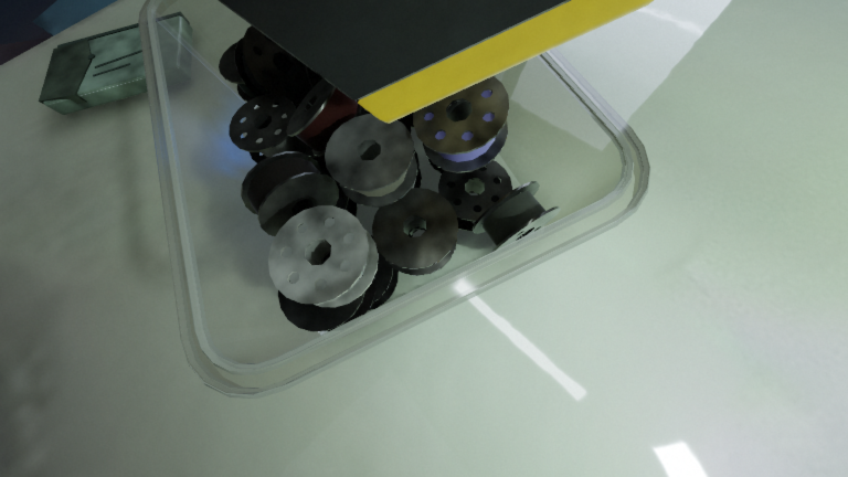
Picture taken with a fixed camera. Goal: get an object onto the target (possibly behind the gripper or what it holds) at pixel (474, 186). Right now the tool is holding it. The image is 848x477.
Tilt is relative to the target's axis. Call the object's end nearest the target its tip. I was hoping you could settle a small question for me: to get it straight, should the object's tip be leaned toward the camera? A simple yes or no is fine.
Yes

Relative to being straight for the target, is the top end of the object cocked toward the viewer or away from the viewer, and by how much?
Toward the viewer, 6°

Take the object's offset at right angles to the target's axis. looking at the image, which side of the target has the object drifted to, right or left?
left

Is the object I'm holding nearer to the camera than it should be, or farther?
It's farther than it should be.

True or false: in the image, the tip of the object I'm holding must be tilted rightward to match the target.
False
